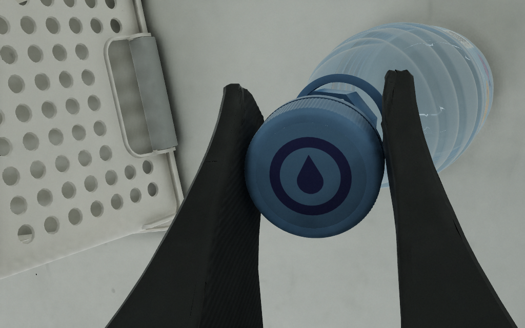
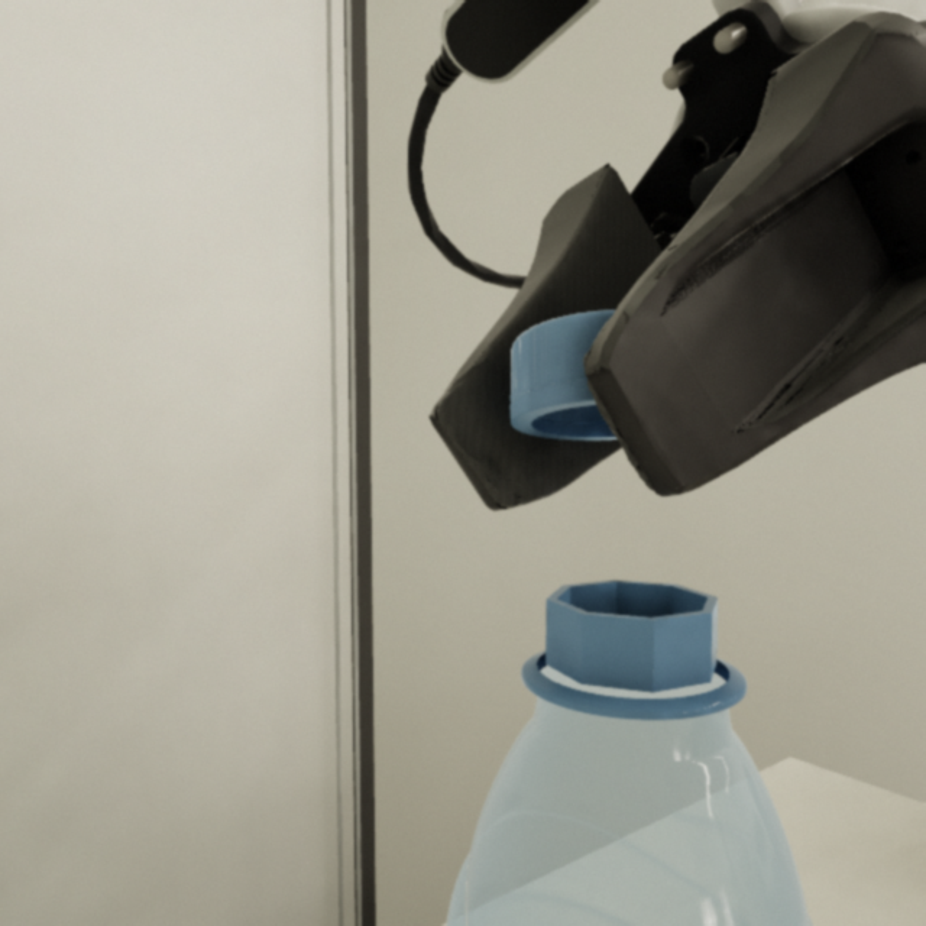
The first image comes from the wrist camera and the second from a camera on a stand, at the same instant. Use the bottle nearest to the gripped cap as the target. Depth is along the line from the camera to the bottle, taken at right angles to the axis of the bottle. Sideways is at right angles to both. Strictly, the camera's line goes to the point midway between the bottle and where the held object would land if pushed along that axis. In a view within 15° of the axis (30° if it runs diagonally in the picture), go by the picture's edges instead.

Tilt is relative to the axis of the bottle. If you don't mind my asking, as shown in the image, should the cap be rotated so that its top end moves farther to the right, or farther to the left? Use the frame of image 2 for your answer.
Its top end should move 3° farther to the right.

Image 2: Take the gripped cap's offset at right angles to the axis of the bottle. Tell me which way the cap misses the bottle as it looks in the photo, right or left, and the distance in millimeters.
Left, 3.3 millimeters

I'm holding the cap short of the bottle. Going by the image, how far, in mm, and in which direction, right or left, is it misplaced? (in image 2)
3.3 mm, left

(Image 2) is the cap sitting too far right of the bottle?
no

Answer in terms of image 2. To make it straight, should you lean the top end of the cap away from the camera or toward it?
toward

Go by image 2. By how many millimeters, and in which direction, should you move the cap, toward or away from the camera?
7.1 mm toward the camera
